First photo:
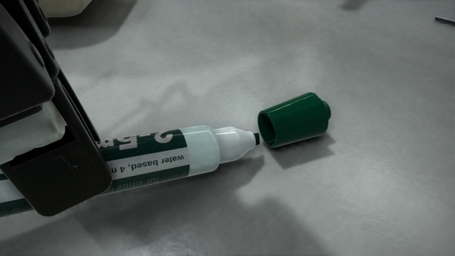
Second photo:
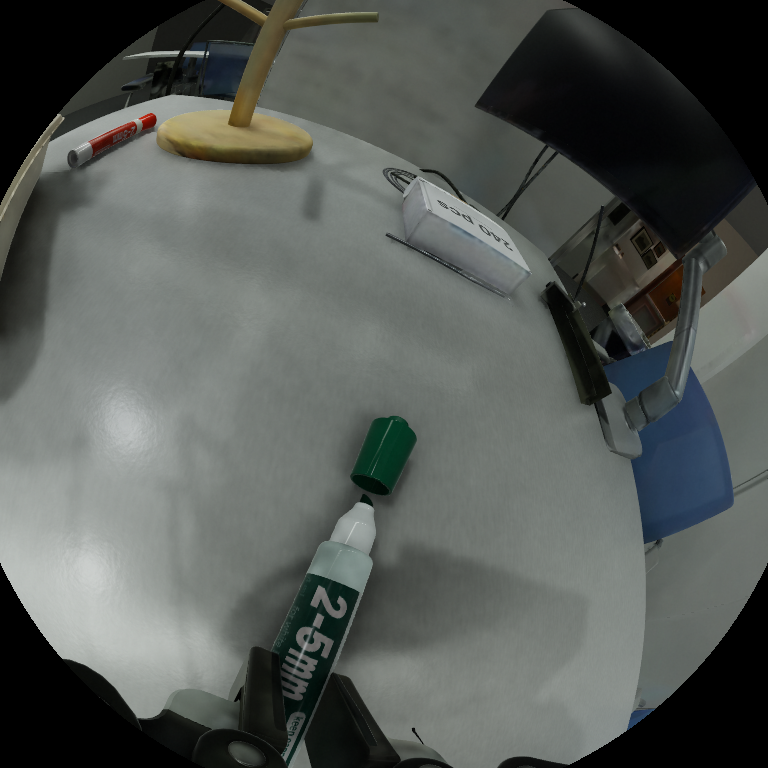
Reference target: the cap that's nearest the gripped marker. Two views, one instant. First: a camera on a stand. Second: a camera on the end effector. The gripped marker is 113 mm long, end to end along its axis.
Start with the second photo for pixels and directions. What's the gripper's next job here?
Swing the gripped marker's back end 3° left and 9° away from the camera, pivoting on its leading end. Shift the gripped marker 2.6 mm toward the camera. Then push it straight in.
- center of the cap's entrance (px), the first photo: [266, 129]
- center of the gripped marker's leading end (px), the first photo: [260, 137]
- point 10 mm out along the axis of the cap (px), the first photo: [244, 136]
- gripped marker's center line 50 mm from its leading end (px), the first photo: [134, 161]
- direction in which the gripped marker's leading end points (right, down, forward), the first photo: [0.90, -0.15, 0.40]
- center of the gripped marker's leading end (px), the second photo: [366, 495]
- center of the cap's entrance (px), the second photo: [370, 485]
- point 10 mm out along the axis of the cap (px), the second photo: [358, 510]
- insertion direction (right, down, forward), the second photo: [0.36, -0.69, 0.63]
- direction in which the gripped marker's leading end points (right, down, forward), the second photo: [0.28, -0.60, 0.75]
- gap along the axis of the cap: 3.1 mm
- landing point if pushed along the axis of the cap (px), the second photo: [369, 487]
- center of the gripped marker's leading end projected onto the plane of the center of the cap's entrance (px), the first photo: [267, 135]
